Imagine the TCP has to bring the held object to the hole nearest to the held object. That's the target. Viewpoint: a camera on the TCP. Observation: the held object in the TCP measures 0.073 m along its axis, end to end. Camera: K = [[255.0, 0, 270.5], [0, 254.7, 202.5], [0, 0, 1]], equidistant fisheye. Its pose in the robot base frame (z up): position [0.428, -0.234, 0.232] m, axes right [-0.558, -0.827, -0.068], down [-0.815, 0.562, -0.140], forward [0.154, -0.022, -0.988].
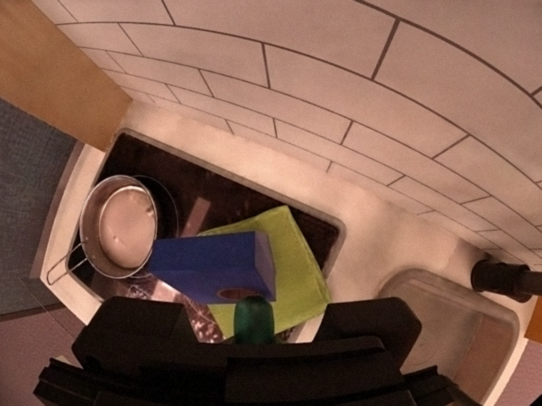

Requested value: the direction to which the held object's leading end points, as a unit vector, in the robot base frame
[0.76, -0.45, -0.47]
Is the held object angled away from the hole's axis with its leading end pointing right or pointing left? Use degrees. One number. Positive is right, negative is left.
1
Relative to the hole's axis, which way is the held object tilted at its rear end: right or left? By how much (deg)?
left, 1°
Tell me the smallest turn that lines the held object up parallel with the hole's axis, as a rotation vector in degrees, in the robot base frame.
[0, -1, 1]
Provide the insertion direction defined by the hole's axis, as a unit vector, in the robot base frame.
[0.77, -0.44, -0.46]
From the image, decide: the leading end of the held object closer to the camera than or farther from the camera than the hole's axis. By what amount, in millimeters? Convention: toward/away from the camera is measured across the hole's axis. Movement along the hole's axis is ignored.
Hard to tell from this view: probably between 7.0 mm closer and 5.0 mm farther. I'd look again from closer, or from another side.
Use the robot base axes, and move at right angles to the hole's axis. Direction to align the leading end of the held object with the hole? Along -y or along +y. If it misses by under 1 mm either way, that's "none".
+y
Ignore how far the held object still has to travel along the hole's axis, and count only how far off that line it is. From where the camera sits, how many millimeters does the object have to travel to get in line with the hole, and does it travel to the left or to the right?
9.5 mm, to the left
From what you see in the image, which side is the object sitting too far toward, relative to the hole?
The right
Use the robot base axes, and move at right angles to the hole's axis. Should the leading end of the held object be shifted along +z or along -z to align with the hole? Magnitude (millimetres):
Hard to tell from this view: somewhere between 9.0 mm -z and 1.0 mm +z. A closer look or another angle would help.
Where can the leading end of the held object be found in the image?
[253, 295]
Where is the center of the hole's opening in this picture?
[239, 294]
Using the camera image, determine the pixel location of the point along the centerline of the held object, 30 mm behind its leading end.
[253, 339]
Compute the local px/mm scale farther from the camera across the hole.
0.4
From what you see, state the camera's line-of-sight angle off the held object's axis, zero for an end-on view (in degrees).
74°
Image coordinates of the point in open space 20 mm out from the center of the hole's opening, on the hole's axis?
[239, 323]
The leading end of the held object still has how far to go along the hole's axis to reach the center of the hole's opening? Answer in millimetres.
0.9 mm
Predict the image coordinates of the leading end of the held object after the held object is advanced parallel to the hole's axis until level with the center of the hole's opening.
[253, 294]
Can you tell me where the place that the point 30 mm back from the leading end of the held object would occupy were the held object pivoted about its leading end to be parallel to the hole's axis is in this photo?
[253, 339]
